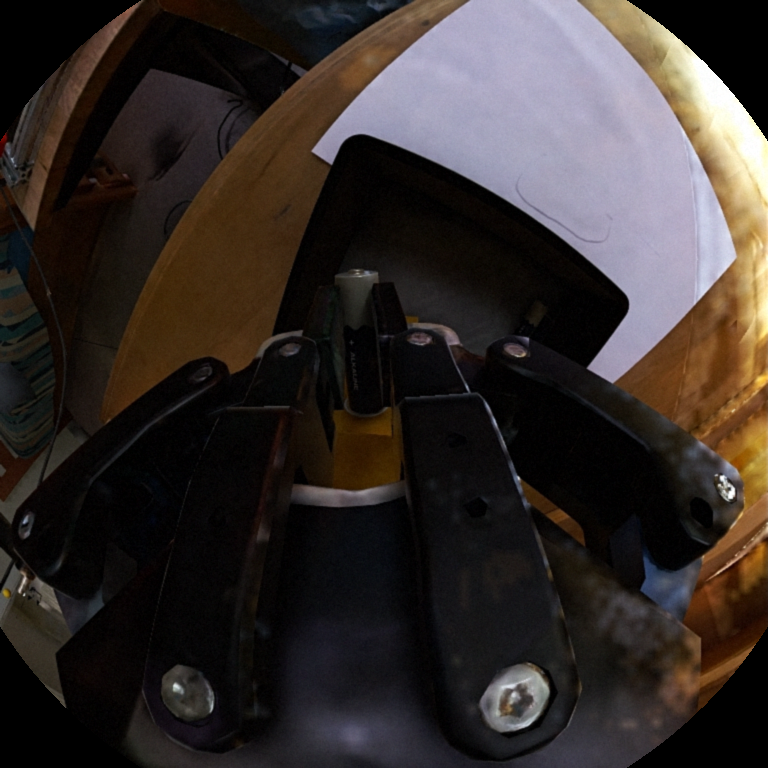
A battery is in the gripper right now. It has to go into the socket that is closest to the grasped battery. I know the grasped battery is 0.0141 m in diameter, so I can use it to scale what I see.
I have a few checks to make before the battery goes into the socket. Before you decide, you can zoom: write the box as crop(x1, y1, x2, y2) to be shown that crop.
crop(270, 280, 470, 480)
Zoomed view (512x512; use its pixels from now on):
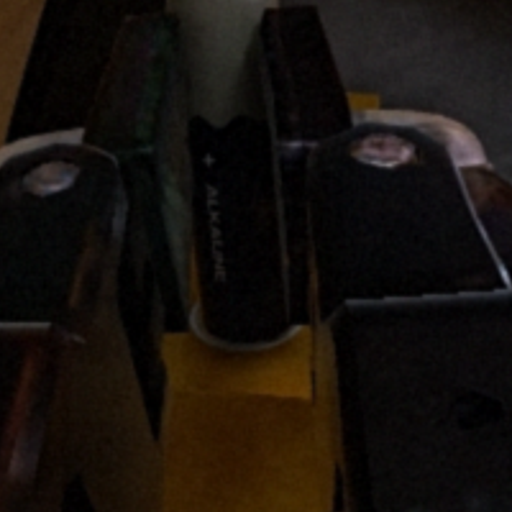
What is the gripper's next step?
Tilt the battery's back end 7.1 deg closer to the camera, pivoting on its leading end. Move the battery 4.9 mm farther from the camera. Then slide it straight in.
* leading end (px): [248, 319]
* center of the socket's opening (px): [247, 313]
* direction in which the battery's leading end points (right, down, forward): [0.05, 0.89, 0.45]
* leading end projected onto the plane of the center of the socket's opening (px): [249, 333]
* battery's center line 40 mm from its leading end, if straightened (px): [229, 61]
